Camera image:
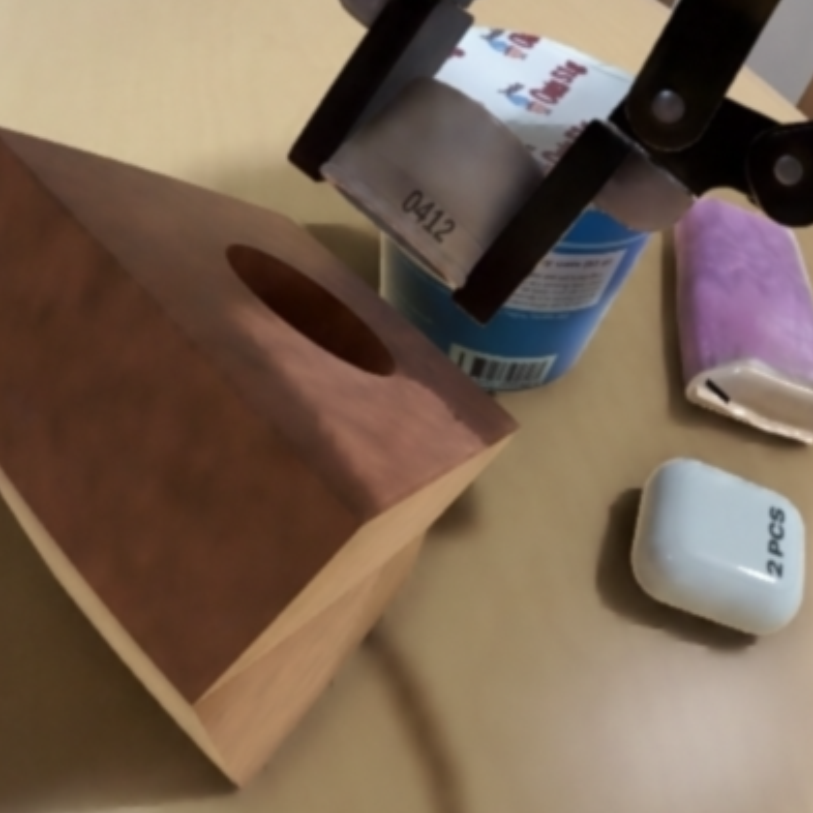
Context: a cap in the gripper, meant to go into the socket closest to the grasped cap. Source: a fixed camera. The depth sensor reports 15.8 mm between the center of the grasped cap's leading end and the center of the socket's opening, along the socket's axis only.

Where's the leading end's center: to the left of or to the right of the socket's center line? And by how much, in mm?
Right, 2.8 mm

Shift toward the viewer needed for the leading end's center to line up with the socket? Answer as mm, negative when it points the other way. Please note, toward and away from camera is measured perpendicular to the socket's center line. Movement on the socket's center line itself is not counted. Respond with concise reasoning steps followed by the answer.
Leading end at [391, 233], socket at [313, 306]
Gap along the axis ≈ 15.8 mm
Pushed straight in, it lands at [335, 305]
Its miss has a component of 14.3 px away from the viewer
Scale that way ≈ 1.38 px/mm
Offset = 14.3 / 1.38 = 10.4 mm
Answer: 10.4

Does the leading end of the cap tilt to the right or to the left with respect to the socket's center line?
Left

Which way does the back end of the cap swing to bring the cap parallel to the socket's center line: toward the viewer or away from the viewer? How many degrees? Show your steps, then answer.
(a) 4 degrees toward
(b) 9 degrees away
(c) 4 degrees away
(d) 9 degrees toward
If it were straight, the cap would be seen about 85° from end-on
It's seen about 94° from end-on
Its back end leans 94 - 85 = 9° away from the viewer, so its leading end points toward the viewer
Answer: d
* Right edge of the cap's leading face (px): [464, 297]
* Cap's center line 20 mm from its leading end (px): [468, 146]
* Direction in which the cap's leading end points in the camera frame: [-0.65, 0.73, 0.20]
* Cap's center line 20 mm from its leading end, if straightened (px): [466, 141]
